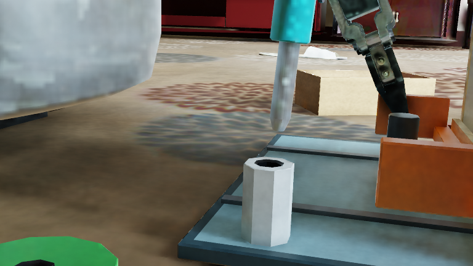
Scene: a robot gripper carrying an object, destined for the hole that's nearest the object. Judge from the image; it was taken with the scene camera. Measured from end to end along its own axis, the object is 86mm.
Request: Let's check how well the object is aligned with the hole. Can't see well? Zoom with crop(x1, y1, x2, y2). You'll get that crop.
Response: crop(210, 30, 360, 180)
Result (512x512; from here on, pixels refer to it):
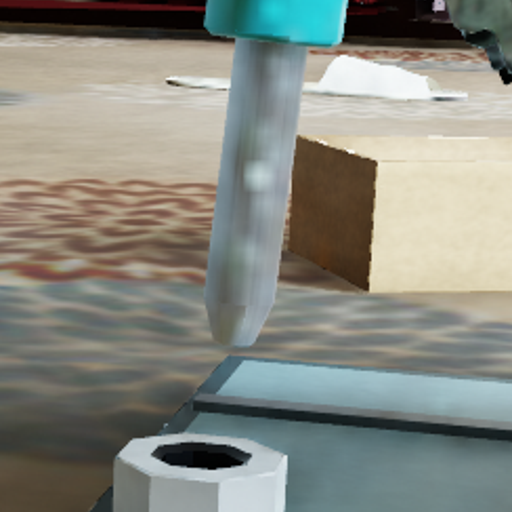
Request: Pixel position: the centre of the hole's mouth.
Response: (201, 455)
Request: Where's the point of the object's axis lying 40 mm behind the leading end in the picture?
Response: (272, 41)
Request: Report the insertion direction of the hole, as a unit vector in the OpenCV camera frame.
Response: [-0.03, 0.98, 0.21]
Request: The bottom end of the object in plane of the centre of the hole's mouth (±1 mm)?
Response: no
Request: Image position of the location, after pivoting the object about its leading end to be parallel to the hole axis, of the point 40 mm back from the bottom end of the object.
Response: (248, 39)
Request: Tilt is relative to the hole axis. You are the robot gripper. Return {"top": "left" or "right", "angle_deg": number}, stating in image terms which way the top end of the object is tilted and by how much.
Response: {"top": "right", "angle_deg": 4}
